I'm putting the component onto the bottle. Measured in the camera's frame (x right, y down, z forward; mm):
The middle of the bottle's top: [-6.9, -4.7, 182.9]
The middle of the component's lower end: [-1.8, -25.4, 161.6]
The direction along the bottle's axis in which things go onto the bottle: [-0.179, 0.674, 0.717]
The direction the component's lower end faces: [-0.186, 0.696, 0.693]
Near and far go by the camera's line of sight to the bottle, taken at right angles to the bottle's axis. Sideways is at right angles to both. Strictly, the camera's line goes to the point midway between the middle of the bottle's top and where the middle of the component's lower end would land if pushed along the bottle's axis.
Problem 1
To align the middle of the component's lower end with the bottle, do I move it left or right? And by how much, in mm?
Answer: 0.3 mm right

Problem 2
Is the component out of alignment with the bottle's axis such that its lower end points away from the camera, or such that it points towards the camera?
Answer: towards

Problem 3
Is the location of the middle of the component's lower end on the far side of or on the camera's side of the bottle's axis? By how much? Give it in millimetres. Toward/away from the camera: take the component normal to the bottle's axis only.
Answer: 0.5 mm to the far side
